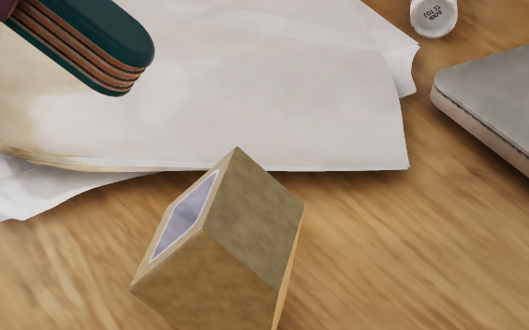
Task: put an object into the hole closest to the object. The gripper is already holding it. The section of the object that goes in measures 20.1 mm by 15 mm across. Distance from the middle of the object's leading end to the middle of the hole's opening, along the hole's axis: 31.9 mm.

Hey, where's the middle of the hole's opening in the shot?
[185, 214]
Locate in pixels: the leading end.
[142, 75]
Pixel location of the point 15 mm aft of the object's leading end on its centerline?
[94, 38]
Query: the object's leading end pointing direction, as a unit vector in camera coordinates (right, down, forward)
[0.77, 0.56, 0.32]
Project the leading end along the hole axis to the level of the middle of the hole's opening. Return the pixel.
[232, 153]
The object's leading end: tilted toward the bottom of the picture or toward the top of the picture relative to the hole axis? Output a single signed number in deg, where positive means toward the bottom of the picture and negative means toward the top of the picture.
-3
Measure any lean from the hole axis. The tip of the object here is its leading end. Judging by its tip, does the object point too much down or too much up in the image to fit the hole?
up
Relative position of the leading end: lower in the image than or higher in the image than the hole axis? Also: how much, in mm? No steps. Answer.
21.2 mm higher
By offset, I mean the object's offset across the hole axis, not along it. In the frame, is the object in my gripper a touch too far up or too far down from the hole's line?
up
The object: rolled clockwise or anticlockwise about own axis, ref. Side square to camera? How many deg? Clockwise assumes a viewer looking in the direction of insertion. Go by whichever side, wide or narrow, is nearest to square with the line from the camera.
30 degrees clockwise
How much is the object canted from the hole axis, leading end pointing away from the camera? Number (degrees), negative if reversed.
-3
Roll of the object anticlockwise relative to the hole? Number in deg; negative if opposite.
5
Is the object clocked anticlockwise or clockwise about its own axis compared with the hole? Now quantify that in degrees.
5 degrees anticlockwise
